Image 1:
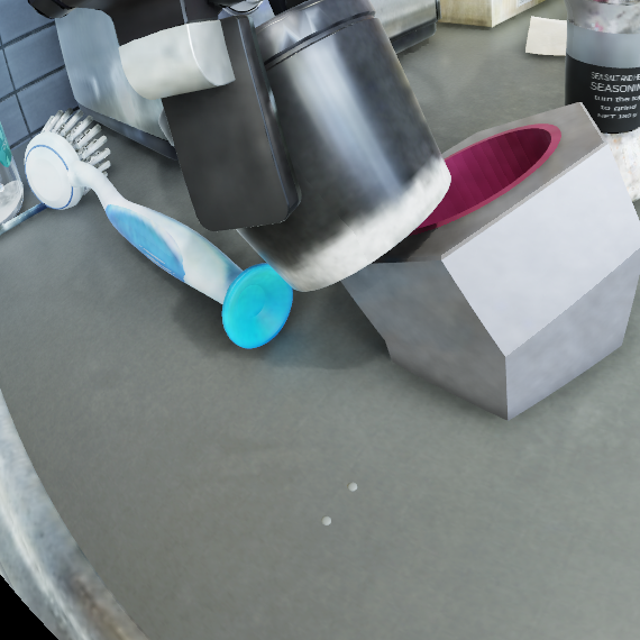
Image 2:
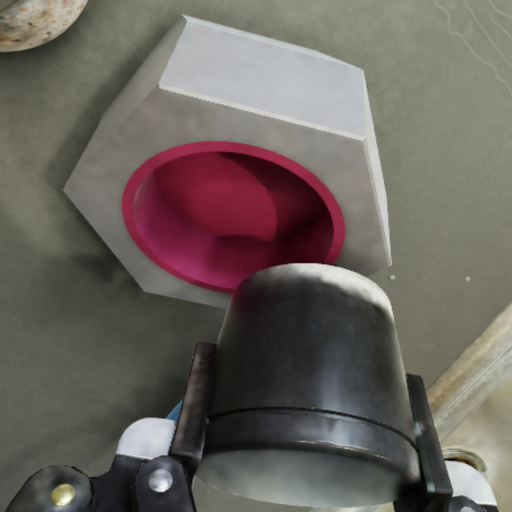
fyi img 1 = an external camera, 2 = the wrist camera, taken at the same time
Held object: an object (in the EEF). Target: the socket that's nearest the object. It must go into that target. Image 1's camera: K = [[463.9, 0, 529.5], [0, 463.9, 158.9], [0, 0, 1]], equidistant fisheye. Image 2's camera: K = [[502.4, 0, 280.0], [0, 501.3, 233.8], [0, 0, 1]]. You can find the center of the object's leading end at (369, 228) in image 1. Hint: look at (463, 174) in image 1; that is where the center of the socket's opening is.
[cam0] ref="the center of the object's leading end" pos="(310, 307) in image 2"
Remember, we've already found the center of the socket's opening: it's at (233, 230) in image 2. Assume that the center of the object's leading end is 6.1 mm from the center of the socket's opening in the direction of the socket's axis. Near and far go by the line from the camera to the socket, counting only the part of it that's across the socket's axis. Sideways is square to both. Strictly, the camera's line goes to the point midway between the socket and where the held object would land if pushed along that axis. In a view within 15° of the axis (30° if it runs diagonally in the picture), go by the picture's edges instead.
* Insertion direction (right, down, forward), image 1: [0.42, 0.86, 0.31]

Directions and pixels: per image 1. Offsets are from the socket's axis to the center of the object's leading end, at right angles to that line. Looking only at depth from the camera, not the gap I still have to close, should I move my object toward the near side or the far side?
Toward the far side.

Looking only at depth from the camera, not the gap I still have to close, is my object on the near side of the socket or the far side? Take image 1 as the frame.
It's on the near side.
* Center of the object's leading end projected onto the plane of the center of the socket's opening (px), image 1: (381, 247)

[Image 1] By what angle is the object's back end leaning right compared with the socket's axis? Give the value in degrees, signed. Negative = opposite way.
-3

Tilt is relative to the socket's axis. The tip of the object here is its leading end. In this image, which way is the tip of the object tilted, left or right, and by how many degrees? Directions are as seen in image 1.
Right, 3 degrees
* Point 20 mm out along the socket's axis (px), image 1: (433, 116)
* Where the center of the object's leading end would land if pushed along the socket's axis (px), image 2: (311, 292)

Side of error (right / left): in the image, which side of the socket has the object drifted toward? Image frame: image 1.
Left
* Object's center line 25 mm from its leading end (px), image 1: (314, 145)
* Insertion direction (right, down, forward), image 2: [0.09, -0.74, 0.67]
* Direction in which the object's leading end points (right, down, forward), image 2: [0.10, -0.77, 0.63]
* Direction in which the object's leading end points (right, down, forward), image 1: [0.46, 0.83, 0.30]
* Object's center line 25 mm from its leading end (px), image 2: (305, 382)
